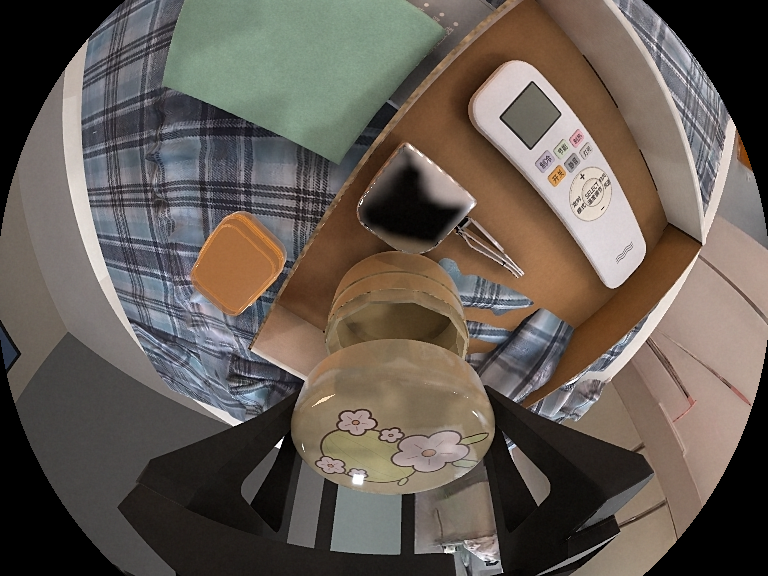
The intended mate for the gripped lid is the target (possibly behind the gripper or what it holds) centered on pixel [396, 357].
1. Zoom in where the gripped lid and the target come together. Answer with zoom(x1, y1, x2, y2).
zoom(240, 140, 570, 470)
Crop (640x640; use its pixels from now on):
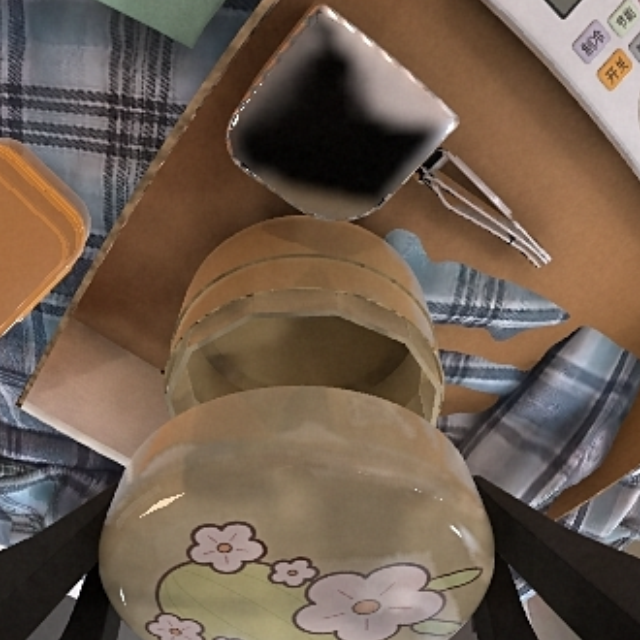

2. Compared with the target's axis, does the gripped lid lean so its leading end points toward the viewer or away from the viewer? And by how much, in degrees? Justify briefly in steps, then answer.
If it were straight, the gripped lid would be seen about 62° from end-on
It's seen about 48° from end-on
Its rear end leans 62 - 48 = 14° toward the viewer, so its leading end points away from the viewer
So: 14° away

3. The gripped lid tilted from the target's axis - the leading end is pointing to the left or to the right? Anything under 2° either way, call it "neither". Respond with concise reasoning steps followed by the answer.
Leading end at [296, 537]
20 mm back along its center line: [297, 616]
If it were straight, that would be at [294, 626]
The difference has a component of 2.8 px to the right
At about 5.53 px/mm, that's 2.8 / 5.53 = 0.5 mm
Its rear end leans asin(0.5 / 20) = 1° that way, so its leading end points to the left
So: neither

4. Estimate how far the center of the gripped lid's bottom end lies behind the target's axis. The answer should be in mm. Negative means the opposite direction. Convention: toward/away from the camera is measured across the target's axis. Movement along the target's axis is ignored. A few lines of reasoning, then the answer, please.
Leading end at [296, 537], target at [303, 421]
Gap along the axis ≈ 32.2 mm
Pushed straight on, it lands at [298, 423]
Its miss has a component of 1.9 px away from the viewer
Scale that way ≈ 2.65 px/mm
Offset = 1.9 / 2.65 = 0.7 mm
So: 0.7
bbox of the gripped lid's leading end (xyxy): [117, 385, 475, 630]
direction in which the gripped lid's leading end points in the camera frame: [0.02, -0.35, 0.94]
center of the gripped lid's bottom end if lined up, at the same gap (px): [302, 536]
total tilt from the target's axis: 14°
